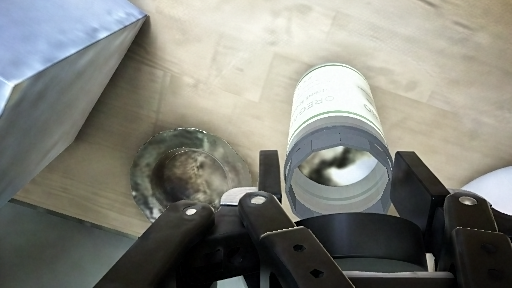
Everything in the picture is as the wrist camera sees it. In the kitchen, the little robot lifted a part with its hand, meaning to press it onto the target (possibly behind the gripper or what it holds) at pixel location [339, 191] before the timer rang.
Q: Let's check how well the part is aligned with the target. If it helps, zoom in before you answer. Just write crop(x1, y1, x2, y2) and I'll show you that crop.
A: crop(230, 38, 480, 288)
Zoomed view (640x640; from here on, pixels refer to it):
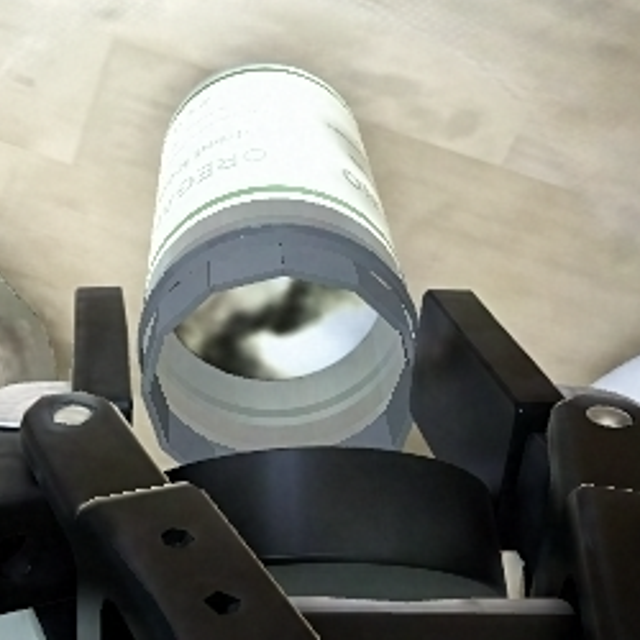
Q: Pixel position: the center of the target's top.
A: (280, 393)
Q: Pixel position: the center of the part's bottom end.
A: (296, 514)
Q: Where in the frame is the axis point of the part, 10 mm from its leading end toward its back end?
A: (303, 588)
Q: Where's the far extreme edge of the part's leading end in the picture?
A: (303, 566)
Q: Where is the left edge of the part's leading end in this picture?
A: (112, 525)
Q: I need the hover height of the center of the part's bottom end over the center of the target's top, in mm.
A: 29.6
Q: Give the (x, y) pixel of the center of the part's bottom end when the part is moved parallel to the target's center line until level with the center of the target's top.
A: (282, 393)
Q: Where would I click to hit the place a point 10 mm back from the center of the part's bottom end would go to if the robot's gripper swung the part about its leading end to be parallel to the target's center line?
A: (302, 565)
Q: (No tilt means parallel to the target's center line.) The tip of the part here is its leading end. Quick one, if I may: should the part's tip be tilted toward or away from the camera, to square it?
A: Away
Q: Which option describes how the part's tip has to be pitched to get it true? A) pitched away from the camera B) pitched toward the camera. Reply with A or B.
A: A
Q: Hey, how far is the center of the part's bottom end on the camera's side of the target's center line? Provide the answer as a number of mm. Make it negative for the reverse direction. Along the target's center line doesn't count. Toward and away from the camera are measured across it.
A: 0.1
